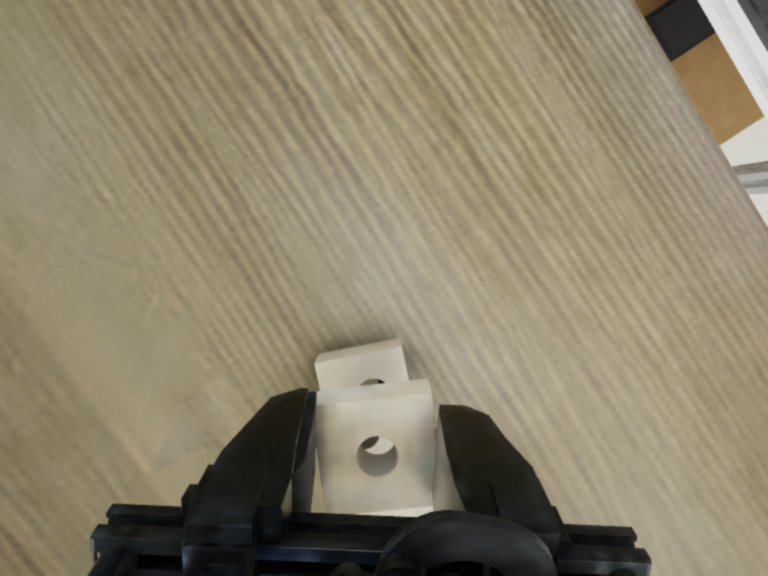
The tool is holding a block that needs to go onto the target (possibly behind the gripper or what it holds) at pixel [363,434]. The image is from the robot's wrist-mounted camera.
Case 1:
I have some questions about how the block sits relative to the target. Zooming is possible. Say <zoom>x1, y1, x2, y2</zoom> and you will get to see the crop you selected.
<zoom>320, 340, 520, 540</zoom>
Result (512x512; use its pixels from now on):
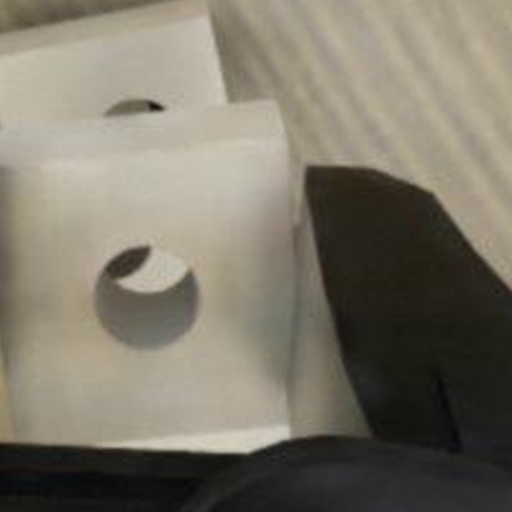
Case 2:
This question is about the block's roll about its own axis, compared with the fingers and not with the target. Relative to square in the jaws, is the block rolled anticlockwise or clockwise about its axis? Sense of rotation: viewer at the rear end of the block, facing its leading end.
Anticlockwise
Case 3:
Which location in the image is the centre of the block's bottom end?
[148, 245]
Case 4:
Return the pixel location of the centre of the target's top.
[110, 241]
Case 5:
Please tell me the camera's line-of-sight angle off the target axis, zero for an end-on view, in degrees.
20°
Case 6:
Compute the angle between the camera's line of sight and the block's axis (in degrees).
20°
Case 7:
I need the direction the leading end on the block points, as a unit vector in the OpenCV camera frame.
[-0.01, -0.10, 0.99]
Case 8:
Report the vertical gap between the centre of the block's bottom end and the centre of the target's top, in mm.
1.3 mm
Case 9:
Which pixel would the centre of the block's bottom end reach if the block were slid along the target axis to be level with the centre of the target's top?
[148, 241]
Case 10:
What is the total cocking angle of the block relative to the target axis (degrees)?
0°
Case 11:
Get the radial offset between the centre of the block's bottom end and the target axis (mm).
4.1 mm
